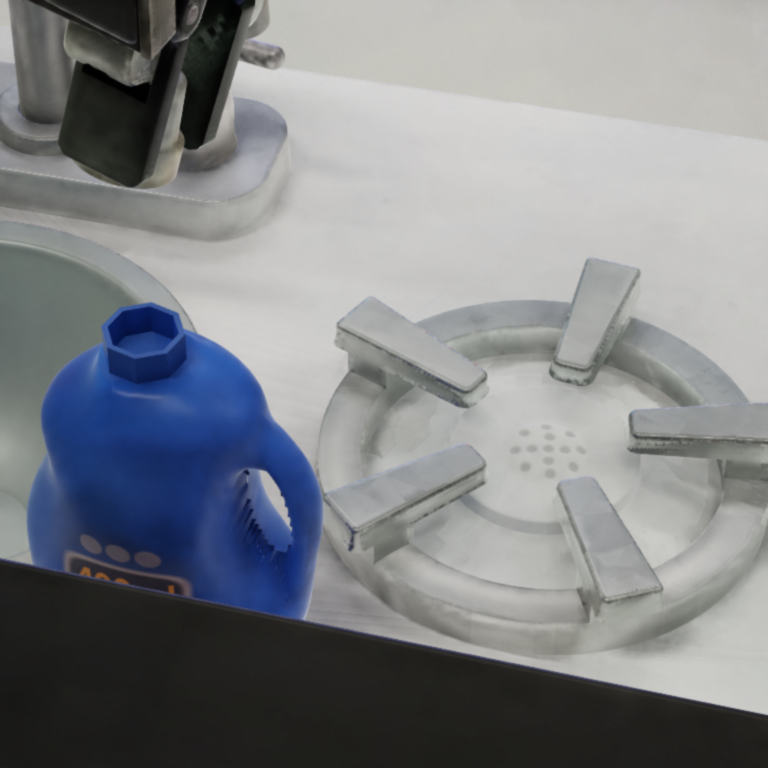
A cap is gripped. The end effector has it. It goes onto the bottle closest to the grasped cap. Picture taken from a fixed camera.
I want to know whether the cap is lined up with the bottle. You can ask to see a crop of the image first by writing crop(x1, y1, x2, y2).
crop(0, 80, 420, 500)
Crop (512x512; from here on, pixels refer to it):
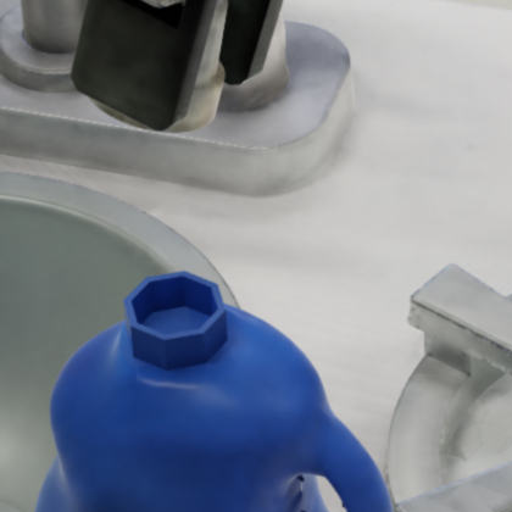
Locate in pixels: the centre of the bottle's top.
(174, 304)
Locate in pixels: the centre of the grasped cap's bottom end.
(149, 100)
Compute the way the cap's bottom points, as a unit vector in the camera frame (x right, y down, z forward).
[-0.28, 0.82, 0.50]
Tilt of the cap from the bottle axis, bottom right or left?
left
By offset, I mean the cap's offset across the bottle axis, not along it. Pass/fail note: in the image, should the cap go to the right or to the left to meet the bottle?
To the right
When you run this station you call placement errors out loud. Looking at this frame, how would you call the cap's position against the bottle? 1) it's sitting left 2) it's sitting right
1
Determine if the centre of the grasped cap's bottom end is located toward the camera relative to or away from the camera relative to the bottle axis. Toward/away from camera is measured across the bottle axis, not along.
away
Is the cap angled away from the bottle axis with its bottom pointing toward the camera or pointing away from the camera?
toward
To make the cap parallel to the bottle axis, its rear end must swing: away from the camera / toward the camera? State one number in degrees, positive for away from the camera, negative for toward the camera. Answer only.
-10
